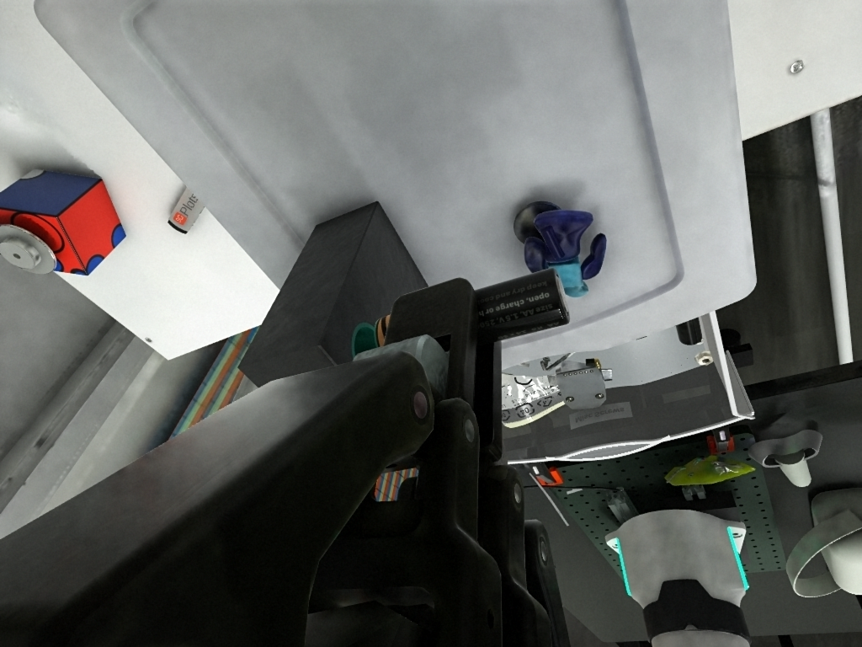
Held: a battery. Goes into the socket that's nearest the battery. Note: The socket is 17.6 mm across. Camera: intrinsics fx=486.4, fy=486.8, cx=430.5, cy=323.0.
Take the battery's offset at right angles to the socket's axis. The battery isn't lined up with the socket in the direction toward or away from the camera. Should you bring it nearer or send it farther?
Farther
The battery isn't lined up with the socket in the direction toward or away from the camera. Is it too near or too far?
Too near
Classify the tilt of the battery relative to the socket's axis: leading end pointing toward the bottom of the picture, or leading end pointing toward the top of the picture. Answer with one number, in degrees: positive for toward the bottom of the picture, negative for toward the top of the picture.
0
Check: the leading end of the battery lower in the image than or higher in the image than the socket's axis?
Higher
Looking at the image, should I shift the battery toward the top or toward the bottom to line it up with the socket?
Shift it toward the bottom of the image.
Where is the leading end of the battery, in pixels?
(382, 343)
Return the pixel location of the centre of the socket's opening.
(371, 355)
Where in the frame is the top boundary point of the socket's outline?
(363, 326)
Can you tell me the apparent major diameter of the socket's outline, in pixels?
58
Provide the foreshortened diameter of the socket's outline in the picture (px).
30
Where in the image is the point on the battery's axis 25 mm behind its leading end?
(464, 321)
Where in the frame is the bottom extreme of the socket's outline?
(378, 383)
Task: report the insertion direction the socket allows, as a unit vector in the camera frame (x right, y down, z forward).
[-0.89, 0.24, 0.38]
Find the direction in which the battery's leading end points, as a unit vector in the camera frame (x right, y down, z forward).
[-0.90, 0.25, 0.37]
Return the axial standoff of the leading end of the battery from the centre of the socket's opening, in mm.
9
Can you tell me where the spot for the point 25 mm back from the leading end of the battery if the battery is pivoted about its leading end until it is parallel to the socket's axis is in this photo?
(464, 322)
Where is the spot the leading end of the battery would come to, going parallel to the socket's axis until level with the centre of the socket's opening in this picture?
(354, 350)
